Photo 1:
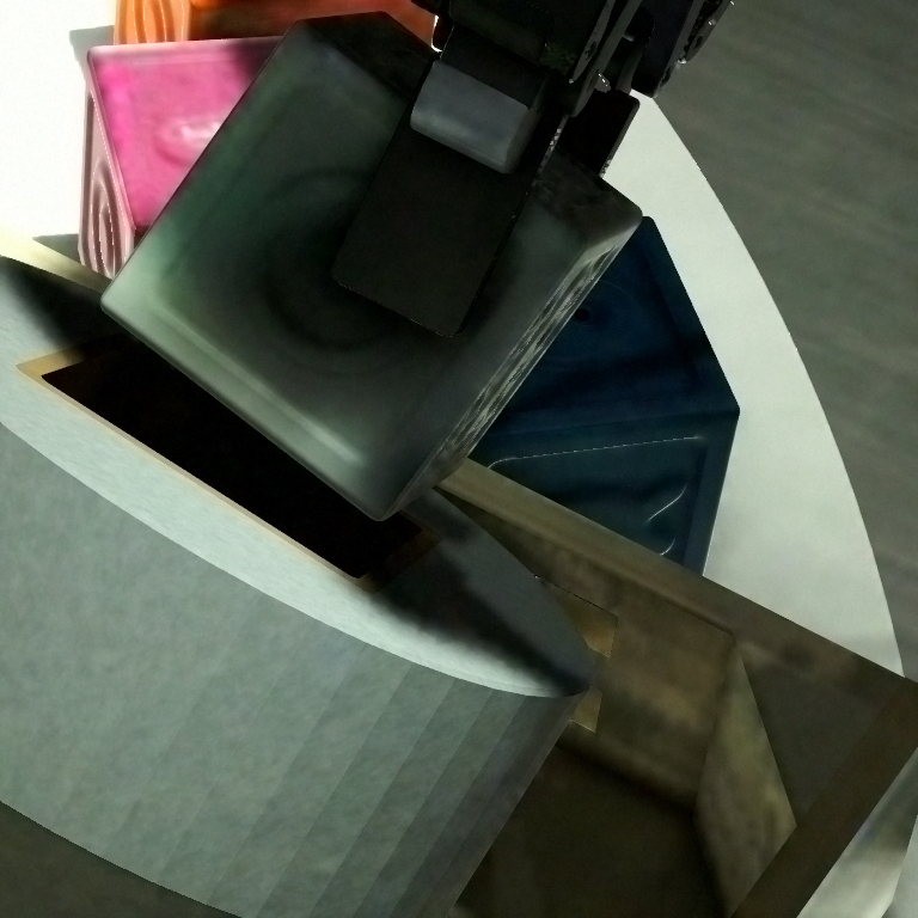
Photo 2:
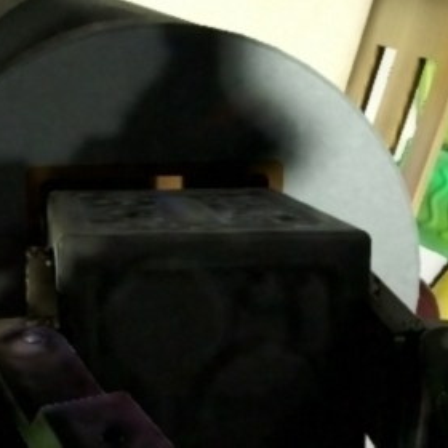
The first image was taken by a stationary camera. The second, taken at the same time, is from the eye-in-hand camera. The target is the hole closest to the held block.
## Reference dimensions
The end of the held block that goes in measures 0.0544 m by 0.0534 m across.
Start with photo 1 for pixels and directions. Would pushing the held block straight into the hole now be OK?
No. Swing the held block's back end 5° left and 3° away from the camera, pivoting on its leading end. Then slide it straight in.

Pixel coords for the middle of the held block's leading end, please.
(280, 394)

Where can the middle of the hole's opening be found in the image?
(239, 456)

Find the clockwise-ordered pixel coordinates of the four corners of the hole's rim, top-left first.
(37, 376), (133, 344), (424, 529), (357, 580)

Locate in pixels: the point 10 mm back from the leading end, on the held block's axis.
(316, 344)

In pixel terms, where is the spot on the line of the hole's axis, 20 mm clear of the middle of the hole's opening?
(304, 348)

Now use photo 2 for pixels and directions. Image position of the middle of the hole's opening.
(153, 286)

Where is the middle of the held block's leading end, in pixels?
(160, 301)

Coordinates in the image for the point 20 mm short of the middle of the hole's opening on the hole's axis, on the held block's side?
(164, 317)

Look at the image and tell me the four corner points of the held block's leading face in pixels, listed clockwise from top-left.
(46, 190), (275, 186), (271, 410), (49, 413)

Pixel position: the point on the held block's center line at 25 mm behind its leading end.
(181, 336)

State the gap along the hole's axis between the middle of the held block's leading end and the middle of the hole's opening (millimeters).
12 mm

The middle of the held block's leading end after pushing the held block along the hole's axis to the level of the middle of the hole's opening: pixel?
(154, 284)

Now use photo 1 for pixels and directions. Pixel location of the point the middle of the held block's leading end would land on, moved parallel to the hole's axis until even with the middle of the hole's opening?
(242, 458)

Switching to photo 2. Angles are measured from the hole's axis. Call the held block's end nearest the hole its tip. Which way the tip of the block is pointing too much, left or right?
It points too much to the left.
